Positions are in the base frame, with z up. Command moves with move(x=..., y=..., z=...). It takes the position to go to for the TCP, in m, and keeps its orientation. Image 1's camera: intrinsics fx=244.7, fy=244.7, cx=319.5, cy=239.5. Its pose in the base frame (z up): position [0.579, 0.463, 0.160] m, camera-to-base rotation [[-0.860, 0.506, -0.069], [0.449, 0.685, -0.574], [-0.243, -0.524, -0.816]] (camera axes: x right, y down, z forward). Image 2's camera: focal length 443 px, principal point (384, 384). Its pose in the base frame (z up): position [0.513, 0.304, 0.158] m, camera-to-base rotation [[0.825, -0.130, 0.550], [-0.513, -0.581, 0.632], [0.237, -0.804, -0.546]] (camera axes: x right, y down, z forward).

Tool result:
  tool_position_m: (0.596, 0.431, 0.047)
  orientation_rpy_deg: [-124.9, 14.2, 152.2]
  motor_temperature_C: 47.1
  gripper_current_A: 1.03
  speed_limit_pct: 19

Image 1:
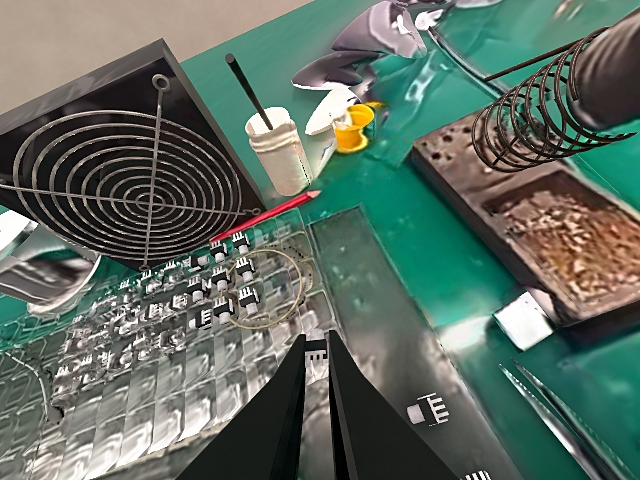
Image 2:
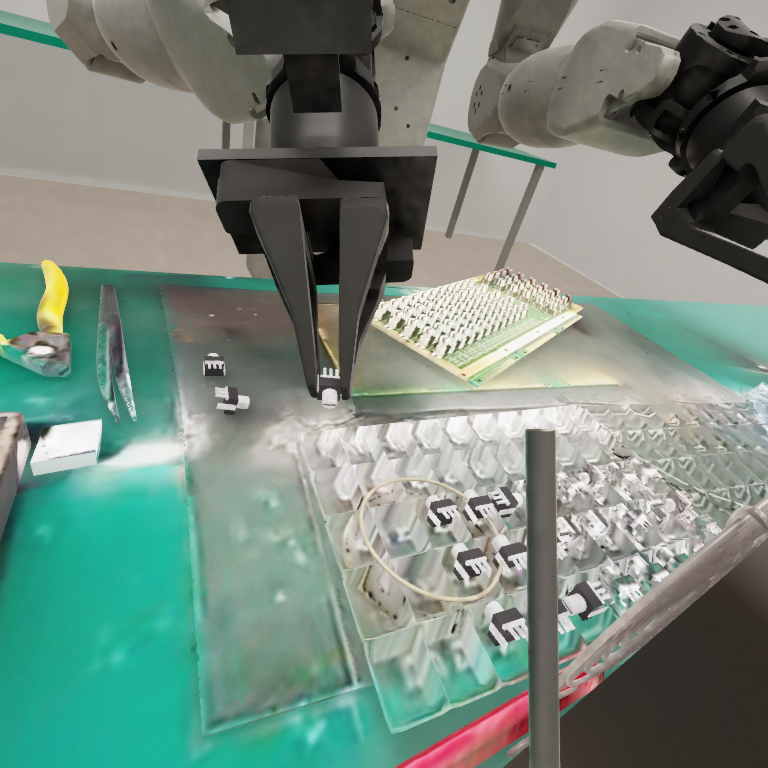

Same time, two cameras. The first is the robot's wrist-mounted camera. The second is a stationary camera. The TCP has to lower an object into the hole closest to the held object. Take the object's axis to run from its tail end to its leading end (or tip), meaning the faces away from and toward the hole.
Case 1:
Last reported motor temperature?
47.1 C
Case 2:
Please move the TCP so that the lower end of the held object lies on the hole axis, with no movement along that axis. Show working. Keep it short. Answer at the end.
Now at (0.596, 0.431, 0.047)
Move by (-0.001, -0.006, 0.000)
x: 0.596 - 0.001 = 0.595
y: 0.431 - 0.006 = 0.425
z: 0.047 + 0.000 = 0.047
Answer: move(x=0.595, y=0.425, z=0.047)
